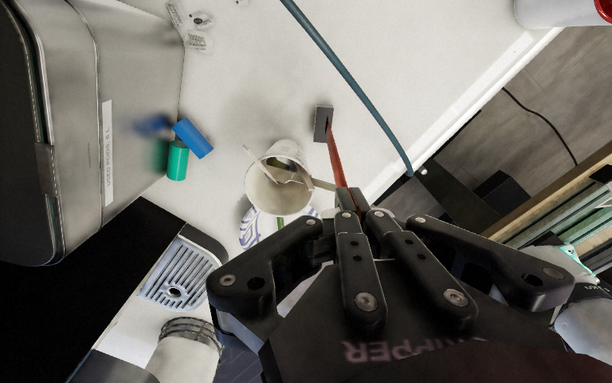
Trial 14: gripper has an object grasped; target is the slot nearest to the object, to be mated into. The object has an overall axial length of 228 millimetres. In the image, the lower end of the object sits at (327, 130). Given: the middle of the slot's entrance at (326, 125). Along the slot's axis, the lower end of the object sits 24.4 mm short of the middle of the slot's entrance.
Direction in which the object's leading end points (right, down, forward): [0.01, -0.46, 0.89]
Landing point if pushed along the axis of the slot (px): (326, 126)
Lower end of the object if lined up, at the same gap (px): (327, 129)
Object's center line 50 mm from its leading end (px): (330, 141)
